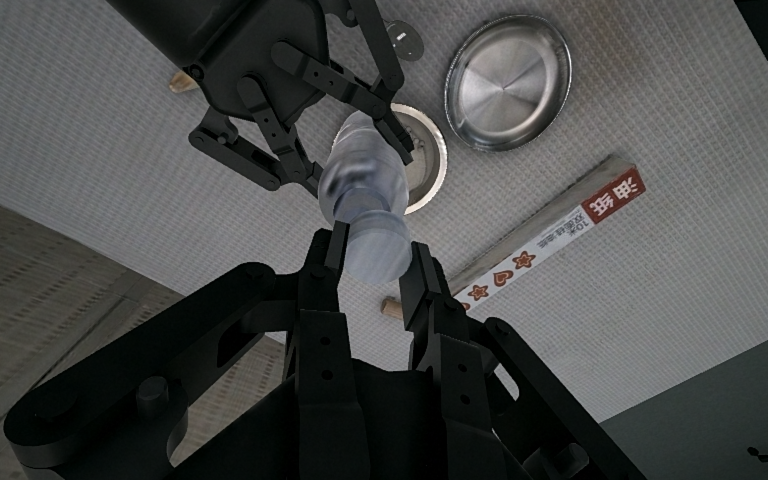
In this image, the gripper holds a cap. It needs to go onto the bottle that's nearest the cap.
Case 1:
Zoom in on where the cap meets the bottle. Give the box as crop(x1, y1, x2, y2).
crop(310, 160, 450, 300)
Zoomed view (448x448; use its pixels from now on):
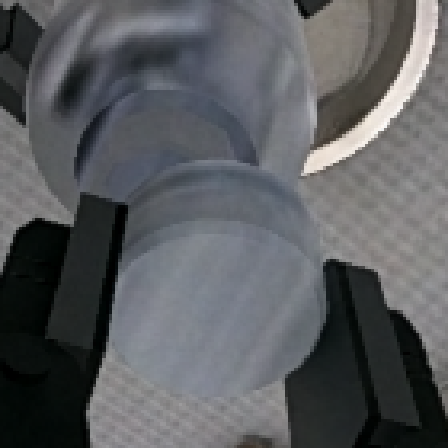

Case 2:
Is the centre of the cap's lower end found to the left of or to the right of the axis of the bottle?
Right

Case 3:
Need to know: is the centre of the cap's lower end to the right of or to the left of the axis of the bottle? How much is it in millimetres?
Right, 8.4 mm

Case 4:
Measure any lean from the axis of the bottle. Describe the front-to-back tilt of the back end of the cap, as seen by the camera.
Leaning away from the camera

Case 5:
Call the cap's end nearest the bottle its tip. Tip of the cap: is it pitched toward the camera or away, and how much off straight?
Toward, 4°

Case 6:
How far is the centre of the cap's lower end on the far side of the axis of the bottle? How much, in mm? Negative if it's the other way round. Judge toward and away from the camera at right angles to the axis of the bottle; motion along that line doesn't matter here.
-0.7

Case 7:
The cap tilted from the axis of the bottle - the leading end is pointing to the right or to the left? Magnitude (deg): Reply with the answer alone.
0°

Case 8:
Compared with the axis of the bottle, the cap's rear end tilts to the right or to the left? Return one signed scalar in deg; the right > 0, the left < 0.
0

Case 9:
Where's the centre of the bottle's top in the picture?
(162, 213)

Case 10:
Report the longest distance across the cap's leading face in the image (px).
209 px

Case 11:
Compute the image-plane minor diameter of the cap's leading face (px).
169 px

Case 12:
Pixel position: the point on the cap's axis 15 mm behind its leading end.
(213, 313)

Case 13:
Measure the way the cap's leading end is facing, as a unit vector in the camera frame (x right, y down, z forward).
[0.00, -0.59, 0.81]

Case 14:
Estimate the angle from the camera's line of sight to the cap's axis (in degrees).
36°

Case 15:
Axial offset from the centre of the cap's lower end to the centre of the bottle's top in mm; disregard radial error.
11.2 mm

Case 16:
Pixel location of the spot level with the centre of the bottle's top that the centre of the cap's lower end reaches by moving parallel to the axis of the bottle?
(215, 212)
